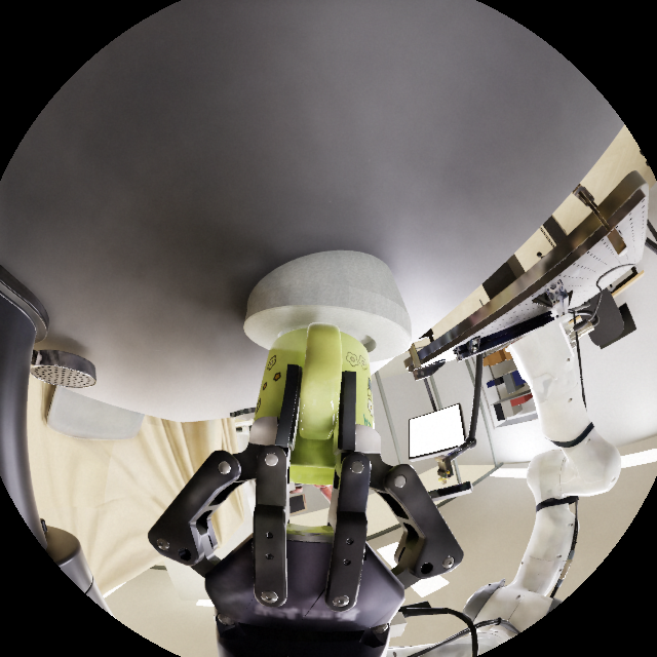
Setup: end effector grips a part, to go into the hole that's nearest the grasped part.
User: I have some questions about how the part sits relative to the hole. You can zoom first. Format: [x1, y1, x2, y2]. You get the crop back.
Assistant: [210, 270, 490, 550]
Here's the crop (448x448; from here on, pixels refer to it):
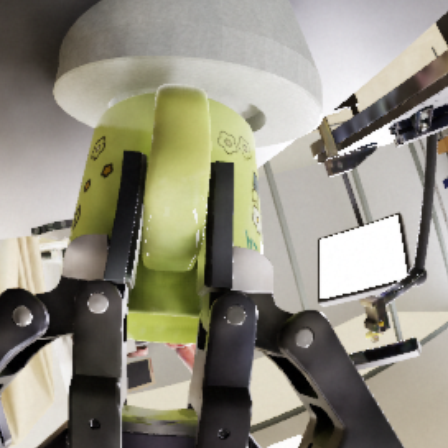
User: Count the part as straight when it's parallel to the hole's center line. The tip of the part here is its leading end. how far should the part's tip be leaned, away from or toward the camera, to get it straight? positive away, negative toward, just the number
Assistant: -21°
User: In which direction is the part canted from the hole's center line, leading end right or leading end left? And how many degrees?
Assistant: left, 1°
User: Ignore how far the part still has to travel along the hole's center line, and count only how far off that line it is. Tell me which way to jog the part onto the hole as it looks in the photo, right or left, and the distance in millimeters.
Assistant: Right, 5.5 millimeters
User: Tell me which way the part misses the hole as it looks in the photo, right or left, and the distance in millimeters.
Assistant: Left, 5.5 millimeters
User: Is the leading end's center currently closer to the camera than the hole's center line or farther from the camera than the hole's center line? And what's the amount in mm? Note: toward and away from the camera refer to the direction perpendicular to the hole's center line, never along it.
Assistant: Unclear from this view: probably between 10.0 mm closer and 2.0 mm farther. A closer look or another angle would help.
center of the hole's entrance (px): (186, 118)
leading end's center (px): (173, 144)
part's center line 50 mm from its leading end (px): (166, 233)
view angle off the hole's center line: 72°
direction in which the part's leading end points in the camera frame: [0.04, -0.74, 0.68]
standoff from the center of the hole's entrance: 17.8 mm
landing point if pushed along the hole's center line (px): (177, 112)
